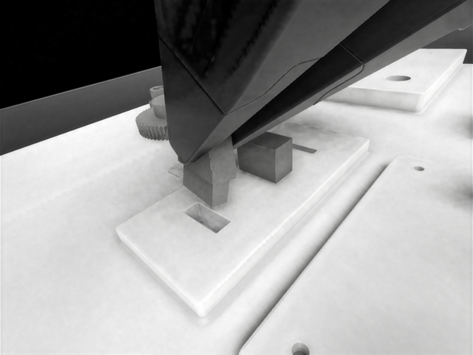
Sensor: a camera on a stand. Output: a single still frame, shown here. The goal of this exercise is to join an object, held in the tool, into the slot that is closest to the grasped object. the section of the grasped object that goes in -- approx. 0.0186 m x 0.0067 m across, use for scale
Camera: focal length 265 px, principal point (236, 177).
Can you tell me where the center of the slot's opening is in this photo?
(205, 216)
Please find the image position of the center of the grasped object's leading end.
(204, 193)
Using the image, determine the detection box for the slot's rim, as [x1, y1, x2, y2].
[182, 201, 231, 233]
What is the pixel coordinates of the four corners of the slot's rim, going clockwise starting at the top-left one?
(182, 211), (196, 201), (231, 221), (216, 233)
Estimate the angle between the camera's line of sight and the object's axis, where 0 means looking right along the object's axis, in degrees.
61
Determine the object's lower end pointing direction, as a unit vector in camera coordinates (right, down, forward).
[-0.11, 0.90, 0.42]
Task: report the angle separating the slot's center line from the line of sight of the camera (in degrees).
50
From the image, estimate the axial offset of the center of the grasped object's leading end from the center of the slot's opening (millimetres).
9.6
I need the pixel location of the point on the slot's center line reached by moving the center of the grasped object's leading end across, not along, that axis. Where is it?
(201, 195)
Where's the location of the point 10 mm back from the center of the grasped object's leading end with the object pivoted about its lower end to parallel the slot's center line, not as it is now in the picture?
(198, 169)
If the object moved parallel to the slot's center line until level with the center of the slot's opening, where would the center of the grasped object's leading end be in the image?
(208, 213)
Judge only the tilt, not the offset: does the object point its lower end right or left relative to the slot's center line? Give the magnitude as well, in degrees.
14° left
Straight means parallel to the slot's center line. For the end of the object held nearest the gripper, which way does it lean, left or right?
right
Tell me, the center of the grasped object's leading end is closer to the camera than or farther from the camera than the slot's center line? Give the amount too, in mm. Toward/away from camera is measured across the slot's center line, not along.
1.1 mm farther
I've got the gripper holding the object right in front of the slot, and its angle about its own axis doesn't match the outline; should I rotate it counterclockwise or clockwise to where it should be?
Rotate it 7° counterclockwise.
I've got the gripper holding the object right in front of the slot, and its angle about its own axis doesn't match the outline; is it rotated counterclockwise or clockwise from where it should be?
It's rotated 7° clockwise from where it should be.
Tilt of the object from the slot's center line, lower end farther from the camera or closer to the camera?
closer
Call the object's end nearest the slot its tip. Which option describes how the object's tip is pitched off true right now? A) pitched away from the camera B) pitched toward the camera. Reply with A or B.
B
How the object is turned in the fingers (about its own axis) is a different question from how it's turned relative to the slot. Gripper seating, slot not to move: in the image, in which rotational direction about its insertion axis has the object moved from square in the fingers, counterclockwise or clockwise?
Clockwise
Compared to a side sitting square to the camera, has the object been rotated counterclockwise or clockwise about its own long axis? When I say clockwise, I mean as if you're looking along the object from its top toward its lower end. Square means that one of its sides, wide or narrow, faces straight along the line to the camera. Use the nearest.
counterclockwise
